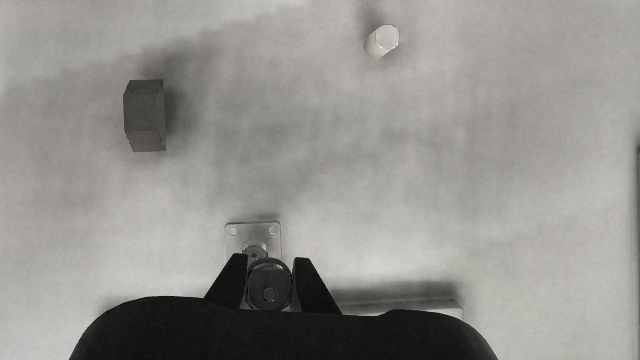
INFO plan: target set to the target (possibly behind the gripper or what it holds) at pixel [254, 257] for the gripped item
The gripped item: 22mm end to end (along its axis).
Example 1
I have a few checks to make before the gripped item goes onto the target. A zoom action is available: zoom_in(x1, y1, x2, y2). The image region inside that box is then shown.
zoom_in(210, 210, 330, 330)
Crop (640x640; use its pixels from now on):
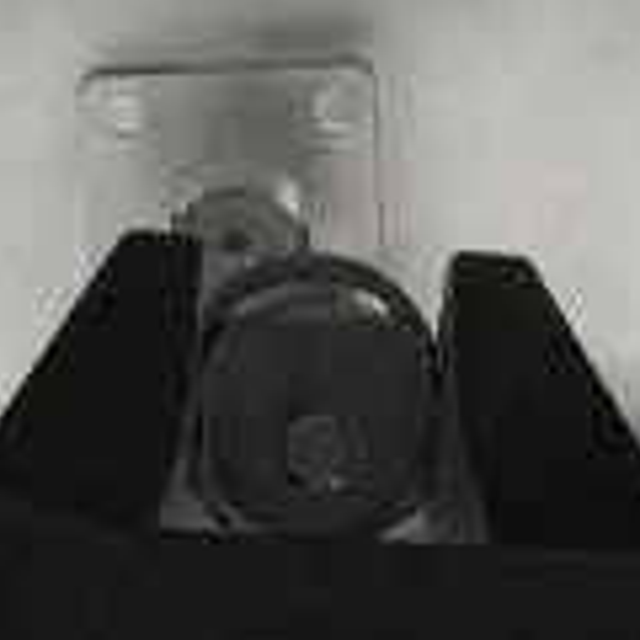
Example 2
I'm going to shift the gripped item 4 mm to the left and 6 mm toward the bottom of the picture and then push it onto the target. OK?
Not yet. That move goes the wrong way. Swing the gripped item's tail end 2° toward the bottom of the picture, pivoting on its leading end. Shift the gripped item 4 mm to the left and 6 mm toward the top of the picture. Then slide it straight on.
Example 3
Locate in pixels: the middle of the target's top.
(235, 255)
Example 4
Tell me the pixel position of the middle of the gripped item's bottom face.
(306, 384)
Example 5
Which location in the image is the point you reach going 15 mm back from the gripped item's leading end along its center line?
(314, 429)
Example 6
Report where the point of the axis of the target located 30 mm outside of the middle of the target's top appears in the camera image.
(245, 354)
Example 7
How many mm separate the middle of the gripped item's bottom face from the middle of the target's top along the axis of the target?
Can't tell exactly from nearly end-on: probably 0 to 13 mm. A side view would help.
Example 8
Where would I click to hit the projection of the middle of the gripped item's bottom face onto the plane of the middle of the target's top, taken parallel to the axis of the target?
(303, 366)
